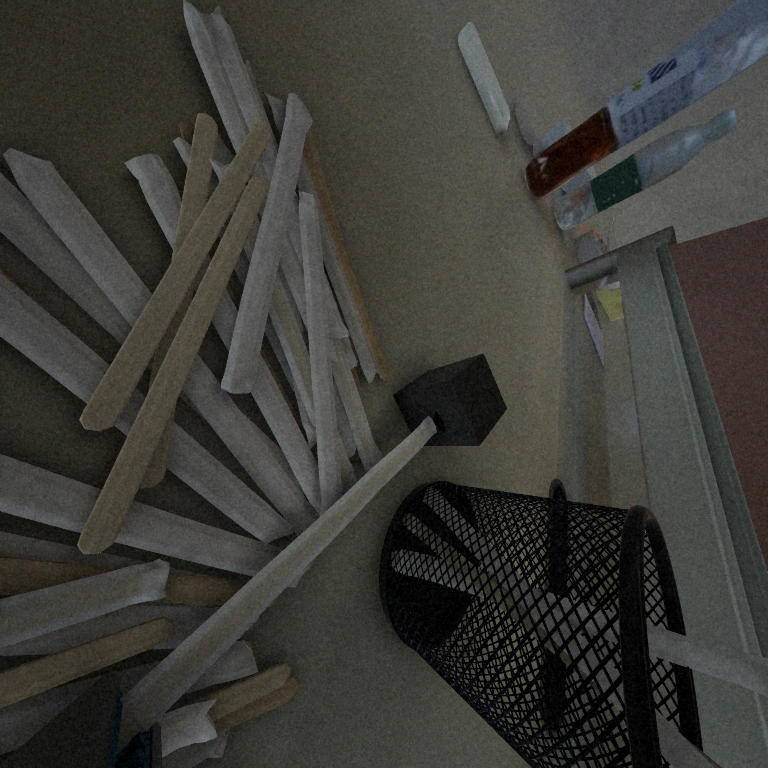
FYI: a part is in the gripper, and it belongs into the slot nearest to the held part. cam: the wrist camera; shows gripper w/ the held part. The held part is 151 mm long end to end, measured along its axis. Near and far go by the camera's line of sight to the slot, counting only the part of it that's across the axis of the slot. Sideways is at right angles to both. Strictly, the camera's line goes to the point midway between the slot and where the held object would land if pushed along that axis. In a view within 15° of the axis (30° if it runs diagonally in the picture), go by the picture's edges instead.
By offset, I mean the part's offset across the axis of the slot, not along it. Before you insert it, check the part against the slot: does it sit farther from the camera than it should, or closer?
Farther

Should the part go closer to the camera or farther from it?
Closer
